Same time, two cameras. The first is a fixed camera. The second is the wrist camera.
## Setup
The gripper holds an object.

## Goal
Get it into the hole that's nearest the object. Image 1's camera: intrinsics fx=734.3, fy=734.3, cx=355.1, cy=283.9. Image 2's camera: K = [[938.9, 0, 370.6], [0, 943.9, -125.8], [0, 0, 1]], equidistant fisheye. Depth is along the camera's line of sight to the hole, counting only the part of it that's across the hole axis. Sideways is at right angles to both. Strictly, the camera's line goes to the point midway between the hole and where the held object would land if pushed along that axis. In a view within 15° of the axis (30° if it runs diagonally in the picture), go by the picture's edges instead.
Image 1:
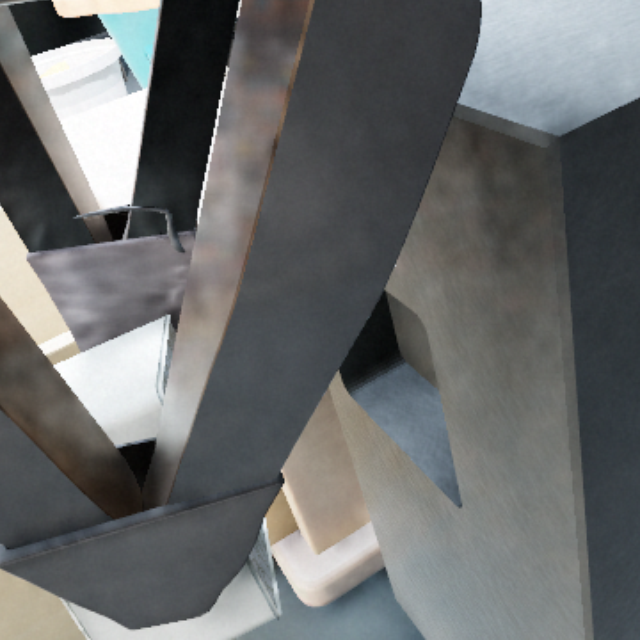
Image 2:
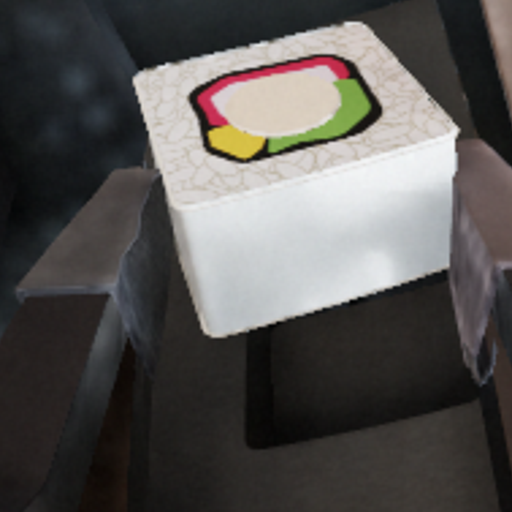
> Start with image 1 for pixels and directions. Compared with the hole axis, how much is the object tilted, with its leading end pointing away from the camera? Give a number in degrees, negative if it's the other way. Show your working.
If it were straight, the object would be seen about 86° from end-on
It's seen about 99° from end-on
Its tail end leans 99 - 86 = 13° away from the camera, so its leading end points toward the camera
Answer: -13
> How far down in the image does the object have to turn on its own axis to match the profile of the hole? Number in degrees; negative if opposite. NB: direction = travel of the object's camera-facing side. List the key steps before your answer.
Across its leading end, its midline runs from (164, 341) to (271, 546)
Matched to the hole, that would run from (166, 358) to (265, 523)
So it's rolled about 17° up in the image
Answer: 17
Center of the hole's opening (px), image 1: (376, 362)
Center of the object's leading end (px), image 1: (220, 449)
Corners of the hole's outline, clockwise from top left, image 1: (294, 221), (424, 319), (464, 515), (344, 390)
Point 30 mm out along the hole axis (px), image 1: (204, 458)
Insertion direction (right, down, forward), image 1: [0.84, -0.43, 0.32]
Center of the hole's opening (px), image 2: (353, 336)
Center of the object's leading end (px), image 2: (300, 227)
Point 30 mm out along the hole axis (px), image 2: (294, 215)
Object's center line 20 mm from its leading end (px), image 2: (283, 114)
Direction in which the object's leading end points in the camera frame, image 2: [0.08, 0.95, 0.30]
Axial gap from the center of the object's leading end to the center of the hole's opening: 27.4 mm
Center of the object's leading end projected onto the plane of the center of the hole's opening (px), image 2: (354, 336)
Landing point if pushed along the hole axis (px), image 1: (375, 362)
